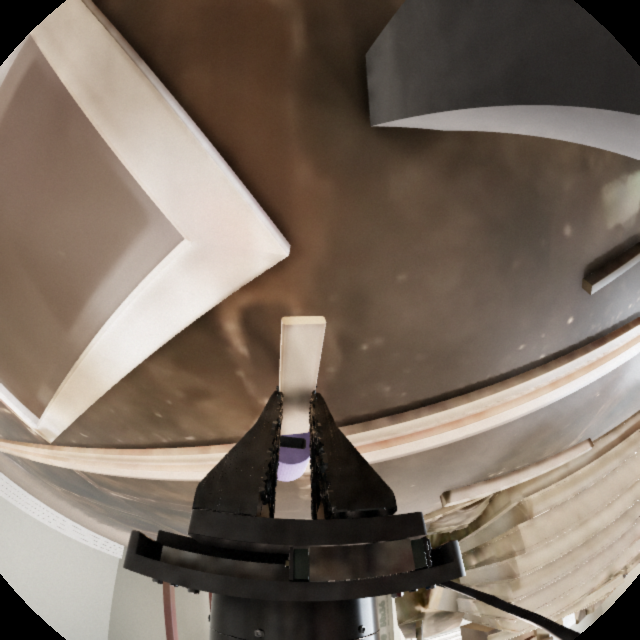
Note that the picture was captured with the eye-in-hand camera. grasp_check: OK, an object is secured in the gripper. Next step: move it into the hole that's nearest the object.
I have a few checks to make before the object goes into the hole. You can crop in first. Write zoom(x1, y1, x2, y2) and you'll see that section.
zoom(250, 330, 410, 490)
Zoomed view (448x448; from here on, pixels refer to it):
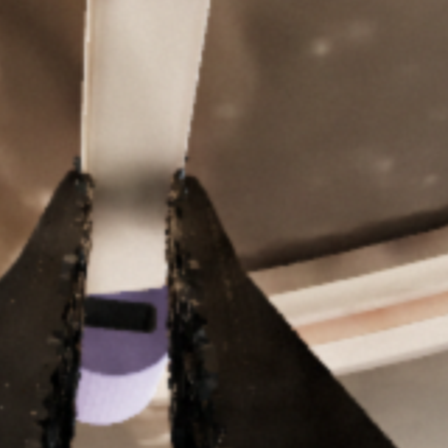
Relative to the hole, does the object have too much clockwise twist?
No.
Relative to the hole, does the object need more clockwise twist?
Yes.
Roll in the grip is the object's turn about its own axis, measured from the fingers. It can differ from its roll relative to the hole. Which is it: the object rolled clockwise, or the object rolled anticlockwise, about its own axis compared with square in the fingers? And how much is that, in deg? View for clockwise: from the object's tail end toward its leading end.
Anticlockwise, 10.6°
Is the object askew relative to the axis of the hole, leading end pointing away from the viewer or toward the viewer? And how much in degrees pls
Toward, 0.4°
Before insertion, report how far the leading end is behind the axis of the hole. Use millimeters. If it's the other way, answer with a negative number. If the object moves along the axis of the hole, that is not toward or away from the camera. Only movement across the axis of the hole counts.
-3
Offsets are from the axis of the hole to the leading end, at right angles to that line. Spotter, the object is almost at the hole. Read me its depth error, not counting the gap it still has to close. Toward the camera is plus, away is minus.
+3 mm
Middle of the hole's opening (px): [110, 314]
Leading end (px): [121, 280]
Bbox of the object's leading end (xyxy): [78, 266, 165, 294]
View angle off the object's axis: 33.3°
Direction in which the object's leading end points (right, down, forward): [-0.12, 0.82, 0.56]
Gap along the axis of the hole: 20 mm
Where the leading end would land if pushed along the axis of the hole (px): [110, 324]
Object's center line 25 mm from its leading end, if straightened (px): [139, 213]
